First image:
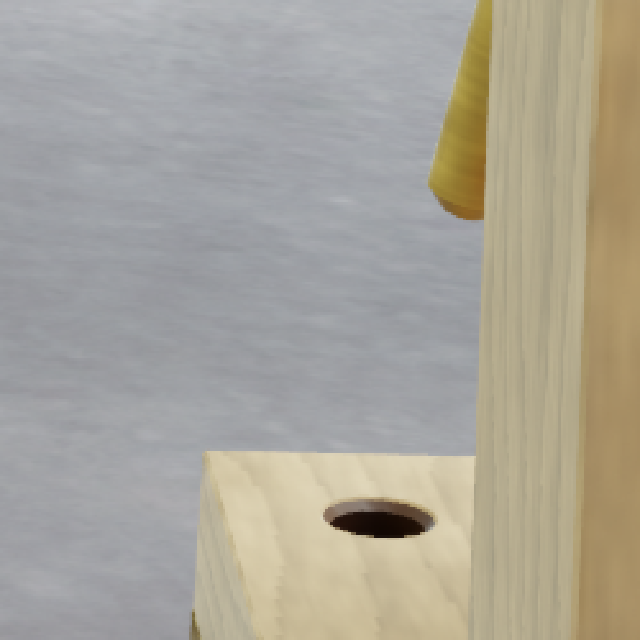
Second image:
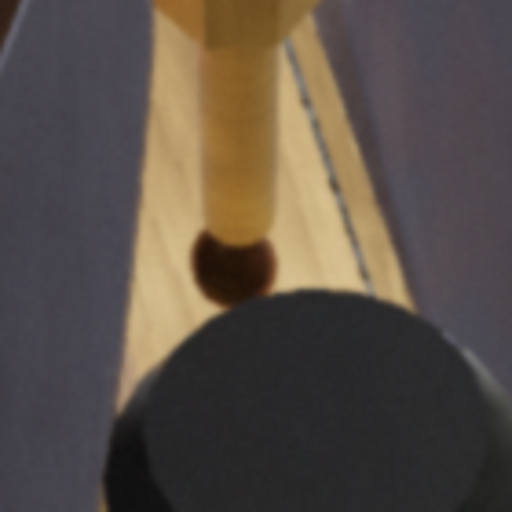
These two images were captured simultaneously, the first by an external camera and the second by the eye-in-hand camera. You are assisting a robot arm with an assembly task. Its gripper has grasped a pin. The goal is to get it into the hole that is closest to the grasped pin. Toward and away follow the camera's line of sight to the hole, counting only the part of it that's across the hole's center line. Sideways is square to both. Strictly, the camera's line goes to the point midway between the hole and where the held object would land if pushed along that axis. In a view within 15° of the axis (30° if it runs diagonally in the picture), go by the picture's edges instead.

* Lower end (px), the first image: (464, 210)
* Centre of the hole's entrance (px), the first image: (378, 517)
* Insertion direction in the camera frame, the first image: [-0.07, 0.92, 0.38]
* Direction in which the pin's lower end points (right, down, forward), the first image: [-0.25, 0.85, 0.45]
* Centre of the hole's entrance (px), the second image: (234, 262)
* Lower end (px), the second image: (239, 215)
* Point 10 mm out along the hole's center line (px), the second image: (256, 226)
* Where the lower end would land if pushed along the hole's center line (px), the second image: (191, 295)
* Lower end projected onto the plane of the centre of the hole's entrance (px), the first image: (440, 510)
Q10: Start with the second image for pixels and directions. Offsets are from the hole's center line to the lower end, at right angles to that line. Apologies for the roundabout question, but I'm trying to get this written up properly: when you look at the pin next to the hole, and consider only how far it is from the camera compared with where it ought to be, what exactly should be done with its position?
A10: Move it farther from the camera
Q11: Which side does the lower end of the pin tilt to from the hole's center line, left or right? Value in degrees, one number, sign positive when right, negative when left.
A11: +11
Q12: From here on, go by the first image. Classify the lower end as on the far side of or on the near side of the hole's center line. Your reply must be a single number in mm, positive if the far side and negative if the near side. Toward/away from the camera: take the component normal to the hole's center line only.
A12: +2.3
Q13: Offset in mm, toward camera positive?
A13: -2.3 mm
